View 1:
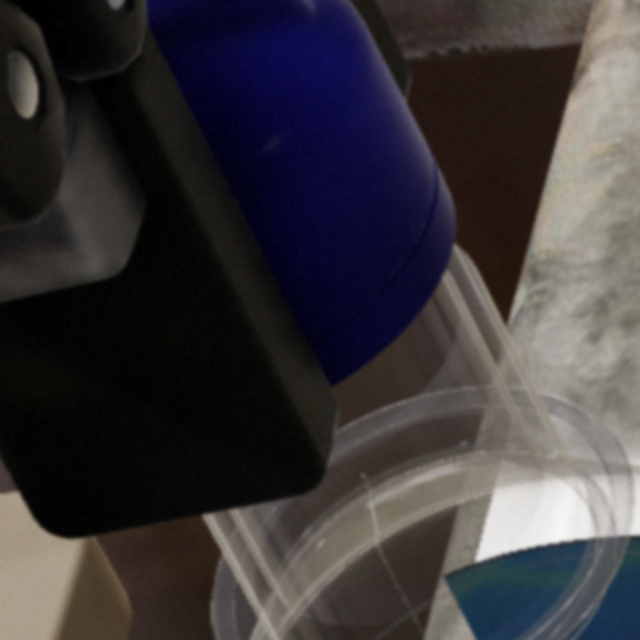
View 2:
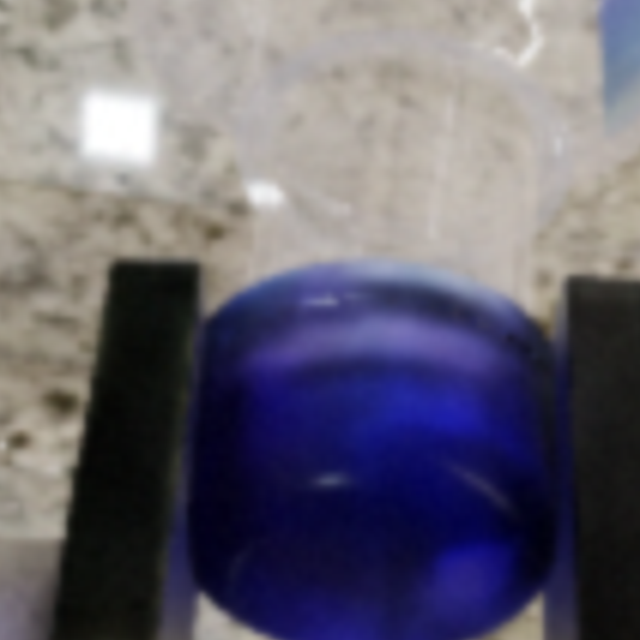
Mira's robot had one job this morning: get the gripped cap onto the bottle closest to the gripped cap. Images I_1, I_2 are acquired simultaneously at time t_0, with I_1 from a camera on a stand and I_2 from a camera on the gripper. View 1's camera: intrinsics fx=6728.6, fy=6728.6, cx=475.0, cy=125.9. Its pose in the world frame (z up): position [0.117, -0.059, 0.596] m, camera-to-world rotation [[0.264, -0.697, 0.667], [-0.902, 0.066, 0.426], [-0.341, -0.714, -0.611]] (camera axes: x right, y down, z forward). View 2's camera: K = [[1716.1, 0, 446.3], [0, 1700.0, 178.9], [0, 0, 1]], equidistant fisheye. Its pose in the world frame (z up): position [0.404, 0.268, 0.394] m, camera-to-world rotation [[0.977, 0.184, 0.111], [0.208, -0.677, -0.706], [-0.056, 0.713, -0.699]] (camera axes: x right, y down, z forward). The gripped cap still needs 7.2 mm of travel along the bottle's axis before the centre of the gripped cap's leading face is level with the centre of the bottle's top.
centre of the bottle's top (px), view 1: (316, 348)
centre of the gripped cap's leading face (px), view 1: (251, 286)
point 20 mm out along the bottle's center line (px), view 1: (212, 145)
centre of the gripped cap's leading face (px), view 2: (374, 378)
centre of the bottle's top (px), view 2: (385, 328)
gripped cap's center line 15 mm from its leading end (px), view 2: (368, 529)
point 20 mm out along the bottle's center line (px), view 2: (366, 520)
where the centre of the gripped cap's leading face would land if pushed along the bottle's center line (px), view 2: (381, 312)
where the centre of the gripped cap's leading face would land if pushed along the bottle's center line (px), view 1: (288, 358)
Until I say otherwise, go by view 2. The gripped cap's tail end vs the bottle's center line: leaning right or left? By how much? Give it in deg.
3 deg right
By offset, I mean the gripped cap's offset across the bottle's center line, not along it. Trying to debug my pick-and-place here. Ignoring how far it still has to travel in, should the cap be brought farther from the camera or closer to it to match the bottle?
Farther
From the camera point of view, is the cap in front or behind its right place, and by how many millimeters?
In front, 2.1 mm
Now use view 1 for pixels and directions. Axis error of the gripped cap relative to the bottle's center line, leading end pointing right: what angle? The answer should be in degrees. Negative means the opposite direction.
-1
